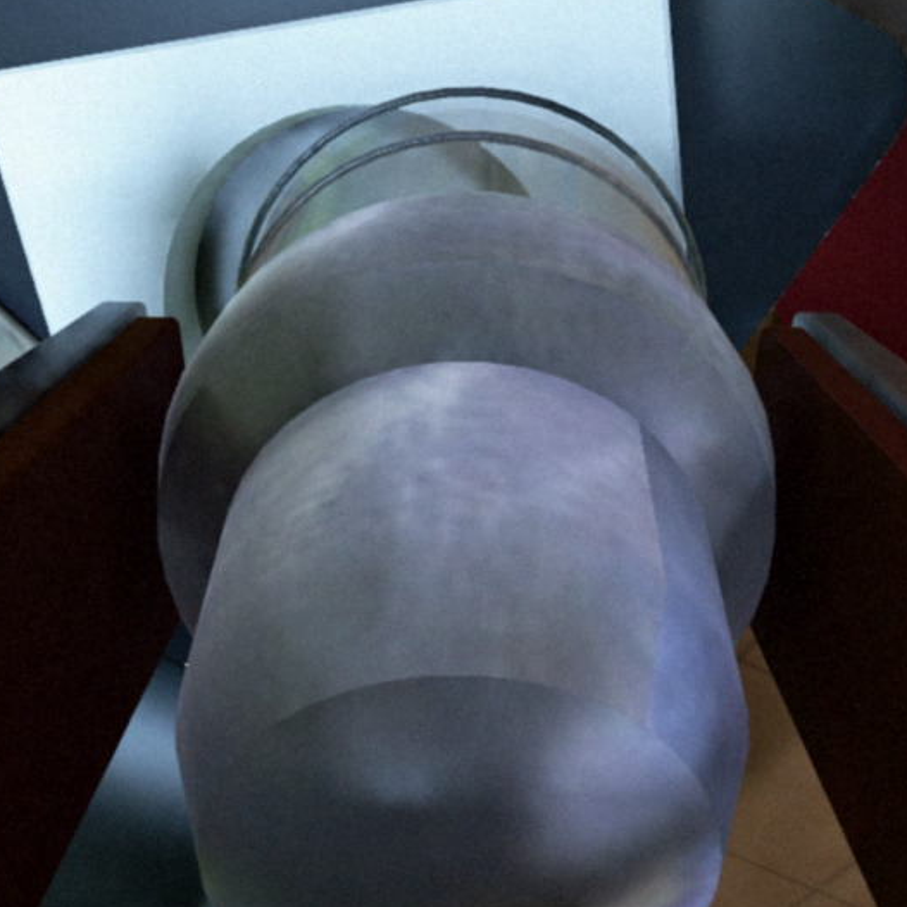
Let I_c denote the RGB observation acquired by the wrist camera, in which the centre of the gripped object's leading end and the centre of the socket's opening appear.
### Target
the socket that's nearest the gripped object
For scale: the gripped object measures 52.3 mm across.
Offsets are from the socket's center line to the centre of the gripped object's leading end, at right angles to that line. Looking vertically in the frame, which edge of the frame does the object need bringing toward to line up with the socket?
The bottom edge
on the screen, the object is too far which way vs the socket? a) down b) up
b
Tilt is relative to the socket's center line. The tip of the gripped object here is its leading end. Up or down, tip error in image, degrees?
Up 8°
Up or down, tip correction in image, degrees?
Down 8°
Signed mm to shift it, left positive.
14.3 mm
